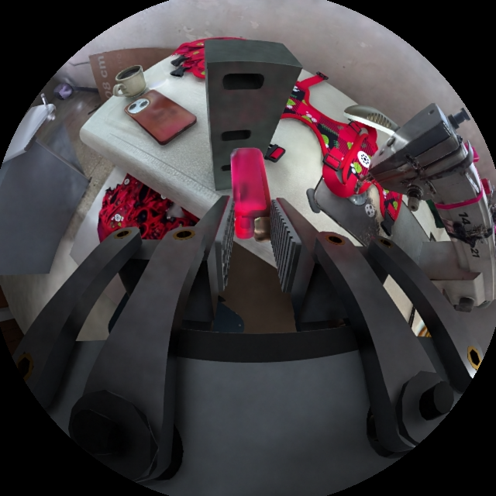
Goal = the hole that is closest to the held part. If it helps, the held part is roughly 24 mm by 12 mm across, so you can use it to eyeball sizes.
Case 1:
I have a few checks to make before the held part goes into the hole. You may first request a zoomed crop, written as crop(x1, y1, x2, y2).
crop(170, 90, 340, 260)
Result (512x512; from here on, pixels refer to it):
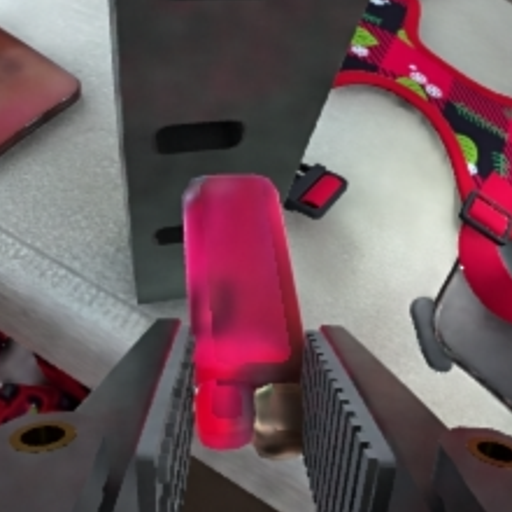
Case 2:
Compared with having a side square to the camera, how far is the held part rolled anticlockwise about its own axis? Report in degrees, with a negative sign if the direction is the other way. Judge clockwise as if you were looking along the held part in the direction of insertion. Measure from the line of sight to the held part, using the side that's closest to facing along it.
-7.7
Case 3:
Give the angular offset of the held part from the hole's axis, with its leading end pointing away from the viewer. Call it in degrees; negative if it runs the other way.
+14.3
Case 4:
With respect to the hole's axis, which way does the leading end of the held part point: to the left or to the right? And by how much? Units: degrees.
Right, 4.3°
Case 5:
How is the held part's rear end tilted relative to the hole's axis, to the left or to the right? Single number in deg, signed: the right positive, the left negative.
-4.3
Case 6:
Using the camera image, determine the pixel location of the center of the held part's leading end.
(228, 185)
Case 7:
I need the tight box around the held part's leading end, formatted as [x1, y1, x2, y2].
[189, 171, 266, 200]
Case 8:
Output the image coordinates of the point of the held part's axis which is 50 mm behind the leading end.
(247, 345)
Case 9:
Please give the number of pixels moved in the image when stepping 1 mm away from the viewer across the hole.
2.1
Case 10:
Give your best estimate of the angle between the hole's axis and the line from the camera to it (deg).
51.0°
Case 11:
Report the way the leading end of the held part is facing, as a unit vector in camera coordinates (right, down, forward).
[-0.09, -0.95, 0.29]
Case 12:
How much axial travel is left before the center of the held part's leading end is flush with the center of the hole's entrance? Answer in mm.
21 mm
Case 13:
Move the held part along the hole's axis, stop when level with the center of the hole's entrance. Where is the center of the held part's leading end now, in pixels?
(214, 128)
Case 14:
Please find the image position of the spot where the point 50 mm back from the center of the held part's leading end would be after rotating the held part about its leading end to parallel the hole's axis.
(268, 363)
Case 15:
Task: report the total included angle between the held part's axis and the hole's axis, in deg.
14.9°
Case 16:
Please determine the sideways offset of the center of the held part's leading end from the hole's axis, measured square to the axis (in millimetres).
5 mm
